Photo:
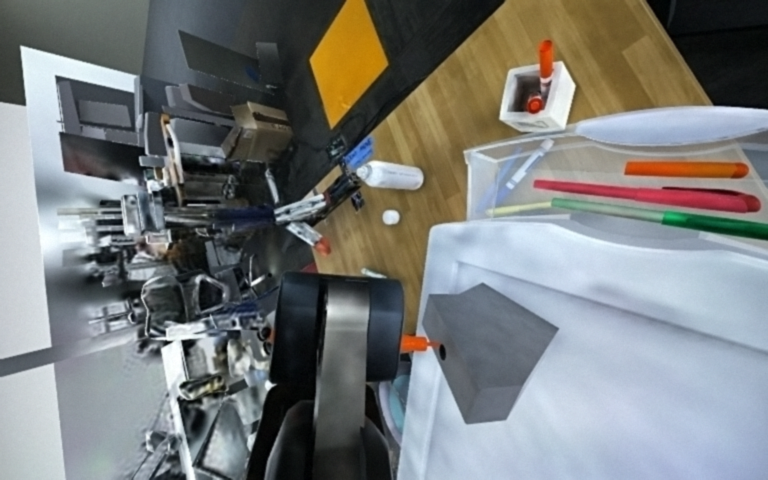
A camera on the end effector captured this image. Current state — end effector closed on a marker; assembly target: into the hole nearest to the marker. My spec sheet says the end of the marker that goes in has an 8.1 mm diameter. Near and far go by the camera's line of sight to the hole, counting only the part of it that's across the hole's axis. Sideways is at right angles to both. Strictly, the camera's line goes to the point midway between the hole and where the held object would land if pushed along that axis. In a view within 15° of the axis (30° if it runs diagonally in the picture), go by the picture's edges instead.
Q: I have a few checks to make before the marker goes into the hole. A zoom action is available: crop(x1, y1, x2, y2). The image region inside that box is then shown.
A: crop(380, 310, 480, 410)
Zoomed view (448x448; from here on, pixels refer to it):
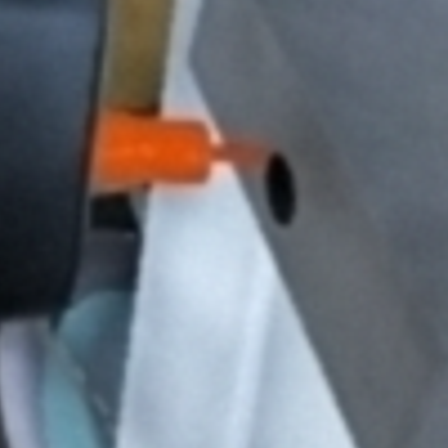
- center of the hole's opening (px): (280, 189)
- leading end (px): (268, 156)
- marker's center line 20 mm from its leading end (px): (127, 148)
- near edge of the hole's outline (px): (294, 189)
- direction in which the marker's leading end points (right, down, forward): [0.98, 0.12, 0.17]
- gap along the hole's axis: 1.2 mm
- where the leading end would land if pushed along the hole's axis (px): (277, 156)
